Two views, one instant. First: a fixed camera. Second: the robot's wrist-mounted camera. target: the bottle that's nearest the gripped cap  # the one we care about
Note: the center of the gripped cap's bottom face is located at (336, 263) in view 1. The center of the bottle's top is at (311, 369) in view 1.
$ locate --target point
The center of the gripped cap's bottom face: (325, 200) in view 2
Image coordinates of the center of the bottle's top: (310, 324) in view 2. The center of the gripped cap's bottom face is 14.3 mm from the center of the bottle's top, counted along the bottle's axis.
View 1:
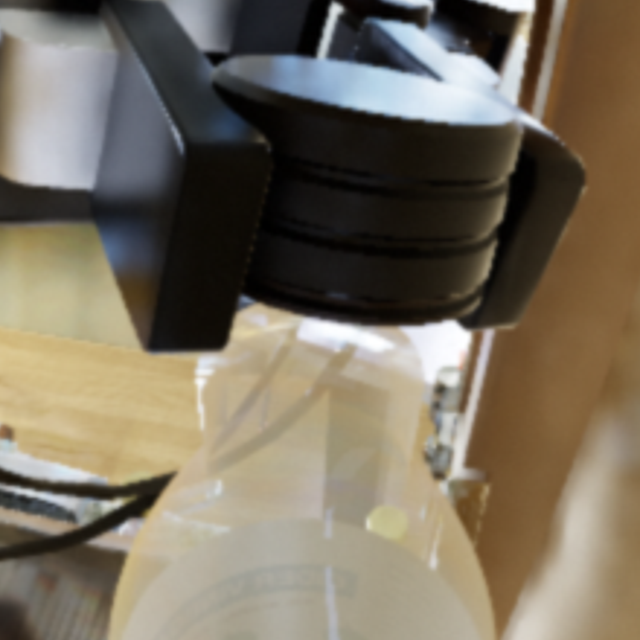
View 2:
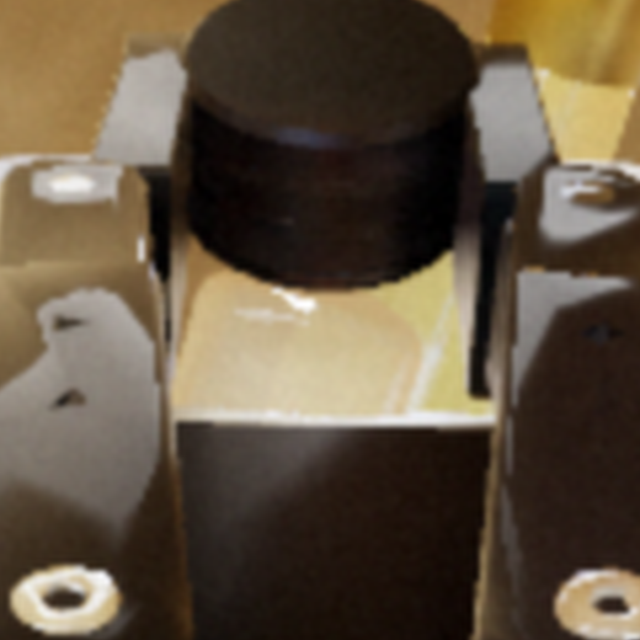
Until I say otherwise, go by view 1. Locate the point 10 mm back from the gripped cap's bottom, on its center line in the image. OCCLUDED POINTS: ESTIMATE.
(354, 167)

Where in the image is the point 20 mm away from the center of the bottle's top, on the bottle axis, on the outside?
(317, 221)

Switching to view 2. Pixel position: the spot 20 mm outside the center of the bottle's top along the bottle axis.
(362, 156)

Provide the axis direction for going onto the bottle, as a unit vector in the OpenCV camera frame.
[-0.25, 0.91, 0.32]

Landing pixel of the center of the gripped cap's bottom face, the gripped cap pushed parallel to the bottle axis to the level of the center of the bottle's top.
(289, 319)

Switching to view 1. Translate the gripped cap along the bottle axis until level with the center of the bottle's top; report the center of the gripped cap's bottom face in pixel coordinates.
(330, 364)

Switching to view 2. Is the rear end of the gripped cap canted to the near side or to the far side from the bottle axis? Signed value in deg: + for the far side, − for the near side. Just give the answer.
-15

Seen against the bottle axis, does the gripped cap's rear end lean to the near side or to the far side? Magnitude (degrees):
15° to the near side

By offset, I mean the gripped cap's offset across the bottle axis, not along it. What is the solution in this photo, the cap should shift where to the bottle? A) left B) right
B

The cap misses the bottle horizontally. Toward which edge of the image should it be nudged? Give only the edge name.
right

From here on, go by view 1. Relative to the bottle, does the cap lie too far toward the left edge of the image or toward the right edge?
It lies too far toward the right edge.

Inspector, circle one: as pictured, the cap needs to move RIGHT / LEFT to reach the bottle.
Left
